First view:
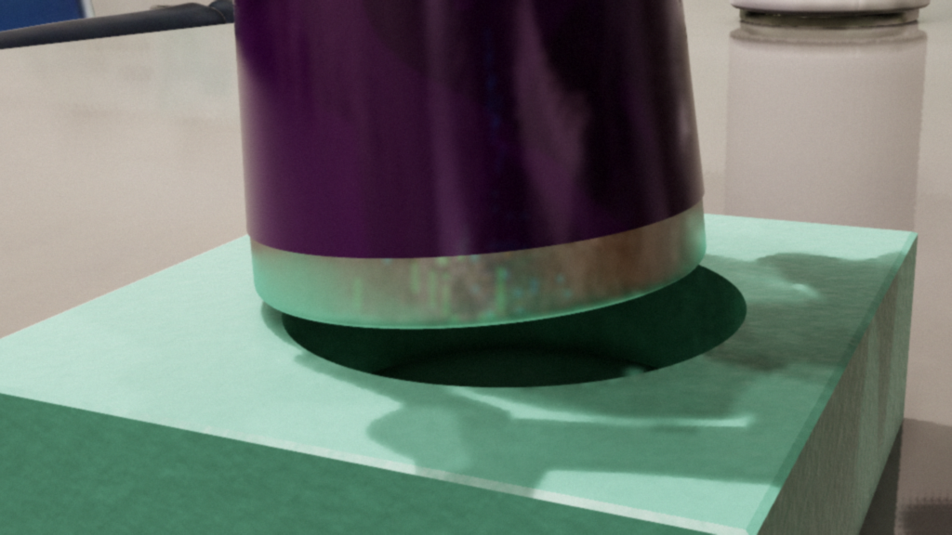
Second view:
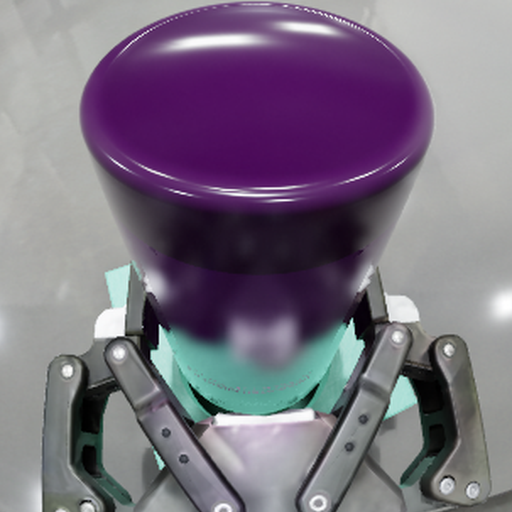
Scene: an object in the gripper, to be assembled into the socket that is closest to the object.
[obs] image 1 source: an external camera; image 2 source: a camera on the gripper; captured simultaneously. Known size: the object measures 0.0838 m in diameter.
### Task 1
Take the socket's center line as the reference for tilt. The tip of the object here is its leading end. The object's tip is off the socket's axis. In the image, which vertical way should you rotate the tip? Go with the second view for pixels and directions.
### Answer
Up
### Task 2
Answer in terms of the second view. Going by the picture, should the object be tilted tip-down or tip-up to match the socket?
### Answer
tip-up
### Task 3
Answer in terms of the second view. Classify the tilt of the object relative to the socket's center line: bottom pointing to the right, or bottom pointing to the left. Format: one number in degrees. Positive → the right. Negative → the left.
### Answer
0
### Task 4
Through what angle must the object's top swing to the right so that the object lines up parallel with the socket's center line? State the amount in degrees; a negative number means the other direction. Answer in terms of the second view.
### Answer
0
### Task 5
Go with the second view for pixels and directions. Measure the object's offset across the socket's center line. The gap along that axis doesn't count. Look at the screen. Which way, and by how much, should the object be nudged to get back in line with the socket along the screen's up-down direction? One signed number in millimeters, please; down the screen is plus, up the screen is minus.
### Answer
+7.9 mm
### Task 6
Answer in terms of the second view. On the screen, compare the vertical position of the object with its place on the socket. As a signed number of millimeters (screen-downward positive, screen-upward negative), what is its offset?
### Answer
-7.9 mm
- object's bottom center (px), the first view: [480, 266]
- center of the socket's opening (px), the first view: [512, 300]
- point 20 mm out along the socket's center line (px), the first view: [510, 194]
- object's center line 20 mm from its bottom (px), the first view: [471, 160]
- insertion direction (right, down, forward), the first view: [0.03, 0.96, 0.29]
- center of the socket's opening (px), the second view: [254, 353]
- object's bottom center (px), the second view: [253, 336]
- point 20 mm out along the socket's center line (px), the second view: [255, 345]
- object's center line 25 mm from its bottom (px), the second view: [254, 320]
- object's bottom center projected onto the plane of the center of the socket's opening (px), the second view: [253, 338]
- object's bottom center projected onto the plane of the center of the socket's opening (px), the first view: [480, 291]
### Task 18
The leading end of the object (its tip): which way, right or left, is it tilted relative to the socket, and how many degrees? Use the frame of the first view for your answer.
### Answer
Right, 3°
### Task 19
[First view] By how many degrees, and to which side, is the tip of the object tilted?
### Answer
3° to the right
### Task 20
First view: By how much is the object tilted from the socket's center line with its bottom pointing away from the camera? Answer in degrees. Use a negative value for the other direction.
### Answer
-3
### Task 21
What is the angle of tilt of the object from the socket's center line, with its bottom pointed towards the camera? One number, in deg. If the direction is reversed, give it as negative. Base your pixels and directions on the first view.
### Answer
3
